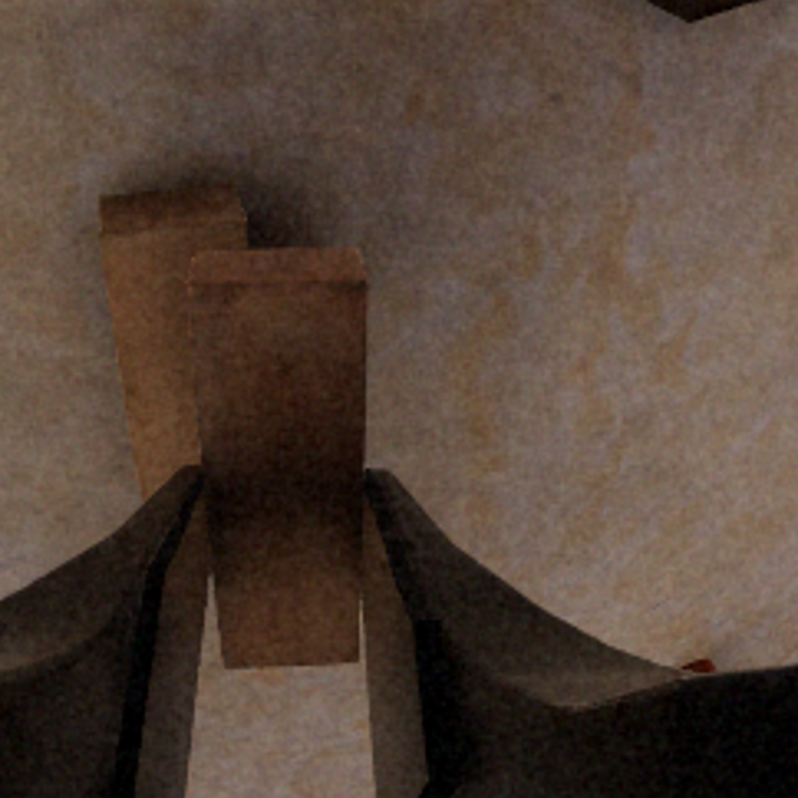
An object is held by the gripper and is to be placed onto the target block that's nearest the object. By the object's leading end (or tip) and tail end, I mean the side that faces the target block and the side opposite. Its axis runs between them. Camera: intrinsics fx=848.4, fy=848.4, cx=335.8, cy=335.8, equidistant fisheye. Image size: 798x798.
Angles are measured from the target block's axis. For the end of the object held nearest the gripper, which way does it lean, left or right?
left

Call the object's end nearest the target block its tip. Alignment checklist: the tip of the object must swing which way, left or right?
left

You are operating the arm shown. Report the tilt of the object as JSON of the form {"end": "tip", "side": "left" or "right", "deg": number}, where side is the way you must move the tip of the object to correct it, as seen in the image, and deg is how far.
{"end": "tip", "side": "left", "deg": 8}

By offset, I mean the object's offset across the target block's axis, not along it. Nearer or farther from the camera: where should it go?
farther

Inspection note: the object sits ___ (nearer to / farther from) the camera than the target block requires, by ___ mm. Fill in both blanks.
Nearer to, 2 mm

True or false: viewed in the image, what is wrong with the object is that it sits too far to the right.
True

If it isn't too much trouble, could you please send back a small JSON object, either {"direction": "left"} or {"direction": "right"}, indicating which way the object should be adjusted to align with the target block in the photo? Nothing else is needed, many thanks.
{"direction": "left"}

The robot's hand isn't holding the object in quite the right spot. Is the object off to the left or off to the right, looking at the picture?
It's off to the right.

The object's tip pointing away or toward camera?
away

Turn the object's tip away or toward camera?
toward
